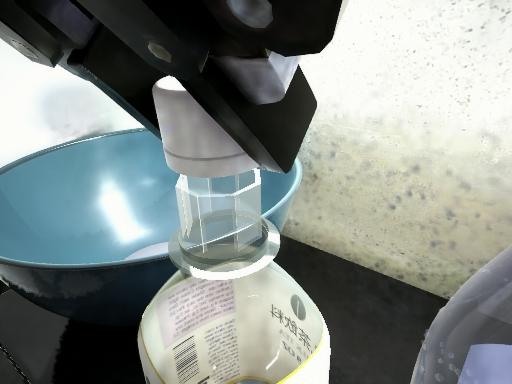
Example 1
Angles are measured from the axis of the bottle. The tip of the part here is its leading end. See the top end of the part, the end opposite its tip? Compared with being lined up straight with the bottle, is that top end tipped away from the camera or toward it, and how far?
Toward the camera, 3 degrees.
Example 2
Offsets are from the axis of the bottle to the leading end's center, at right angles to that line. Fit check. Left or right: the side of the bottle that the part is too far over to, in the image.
Right
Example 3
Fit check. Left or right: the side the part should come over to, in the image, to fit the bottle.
Left
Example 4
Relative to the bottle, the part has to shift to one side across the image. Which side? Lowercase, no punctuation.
left
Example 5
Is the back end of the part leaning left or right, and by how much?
Left, 4°
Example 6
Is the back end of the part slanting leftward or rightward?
It slants leftward.
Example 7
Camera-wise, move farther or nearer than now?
Nearer
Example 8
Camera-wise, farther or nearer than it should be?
Farther
